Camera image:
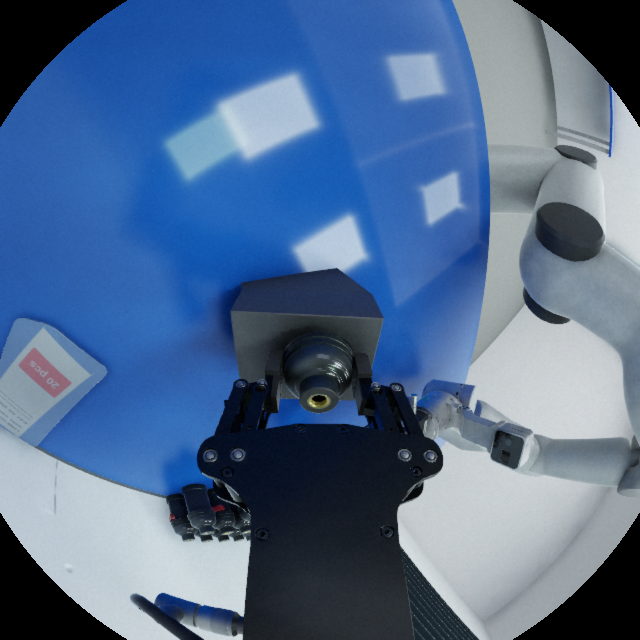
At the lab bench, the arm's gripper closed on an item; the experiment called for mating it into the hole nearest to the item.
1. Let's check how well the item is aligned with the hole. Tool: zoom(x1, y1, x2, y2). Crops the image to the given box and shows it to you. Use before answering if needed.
zoom(240, 280, 410, 450)
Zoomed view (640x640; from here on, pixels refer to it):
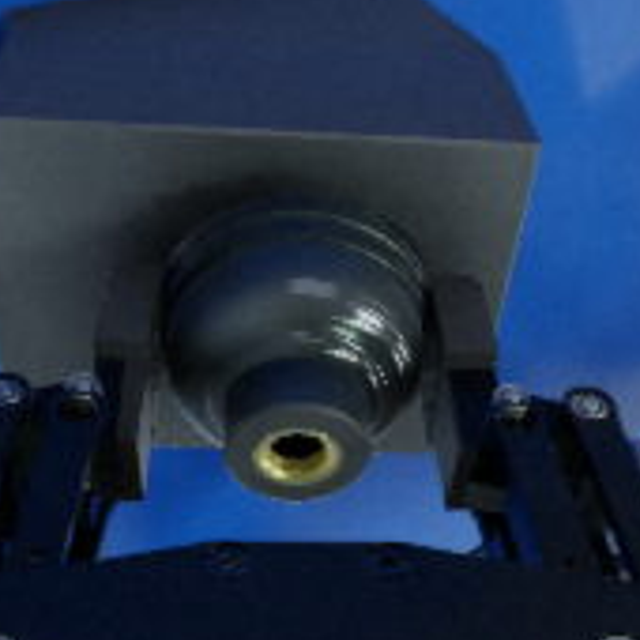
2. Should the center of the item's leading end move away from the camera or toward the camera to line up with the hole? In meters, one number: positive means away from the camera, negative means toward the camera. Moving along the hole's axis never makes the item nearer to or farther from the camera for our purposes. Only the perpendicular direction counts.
0.0071
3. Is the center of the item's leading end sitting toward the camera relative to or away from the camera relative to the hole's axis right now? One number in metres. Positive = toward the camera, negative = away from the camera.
0.0071
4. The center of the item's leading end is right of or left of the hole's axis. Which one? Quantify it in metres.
left, 0.0008 m
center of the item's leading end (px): [293, 305]
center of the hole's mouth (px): [298, 309]
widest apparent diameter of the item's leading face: 268 px
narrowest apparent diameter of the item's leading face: 205 px
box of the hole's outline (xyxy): [163, 197, 433, 403]
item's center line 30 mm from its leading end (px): [297, 451]
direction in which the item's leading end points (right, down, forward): [-0.02, -0.51, 0.86]
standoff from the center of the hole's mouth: 0.0072 m
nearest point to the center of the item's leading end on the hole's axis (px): [300, 338]
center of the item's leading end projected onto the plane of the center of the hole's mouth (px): [292, 276]
